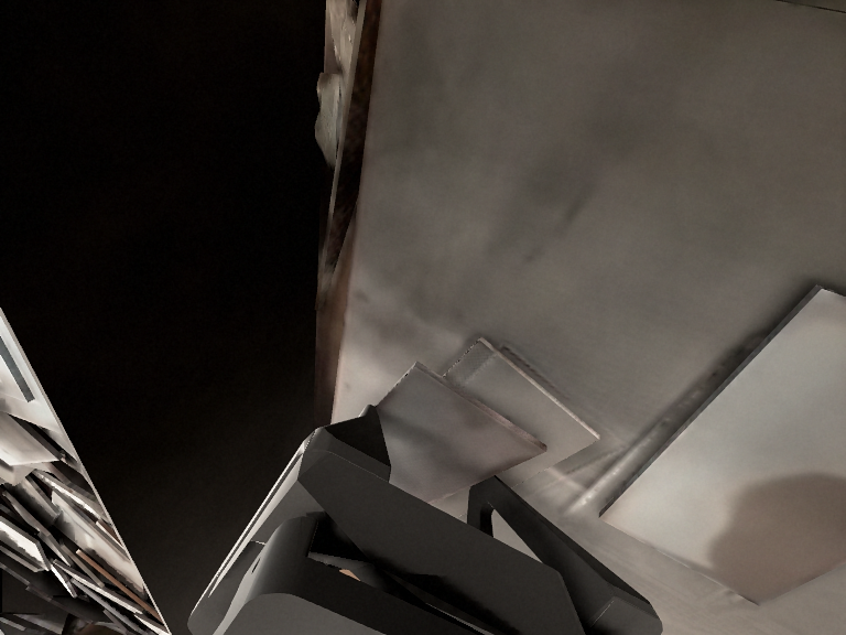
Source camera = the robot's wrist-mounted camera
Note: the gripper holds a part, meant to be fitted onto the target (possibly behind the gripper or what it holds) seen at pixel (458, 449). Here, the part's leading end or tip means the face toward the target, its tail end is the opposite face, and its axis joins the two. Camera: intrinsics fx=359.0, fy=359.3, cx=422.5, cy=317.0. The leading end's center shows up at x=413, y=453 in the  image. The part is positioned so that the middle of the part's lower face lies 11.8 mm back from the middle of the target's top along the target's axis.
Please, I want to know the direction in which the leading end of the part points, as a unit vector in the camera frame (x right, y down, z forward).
[0.30, -0.60, 0.74]
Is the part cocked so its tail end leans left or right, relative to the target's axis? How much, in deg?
9° right
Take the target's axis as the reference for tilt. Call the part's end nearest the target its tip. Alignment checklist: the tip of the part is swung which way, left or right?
left
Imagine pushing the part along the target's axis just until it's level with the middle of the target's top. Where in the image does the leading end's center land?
x=423, y=436
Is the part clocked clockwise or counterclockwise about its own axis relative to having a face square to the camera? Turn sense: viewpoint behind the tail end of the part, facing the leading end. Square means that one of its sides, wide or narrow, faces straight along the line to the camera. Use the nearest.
clockwise
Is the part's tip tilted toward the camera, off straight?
Yes.
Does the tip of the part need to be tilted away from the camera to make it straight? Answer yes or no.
yes
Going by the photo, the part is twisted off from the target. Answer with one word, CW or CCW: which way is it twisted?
CW
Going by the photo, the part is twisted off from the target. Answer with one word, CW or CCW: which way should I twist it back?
CCW
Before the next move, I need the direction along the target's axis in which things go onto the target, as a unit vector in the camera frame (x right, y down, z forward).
[0.41, -0.43, 0.80]
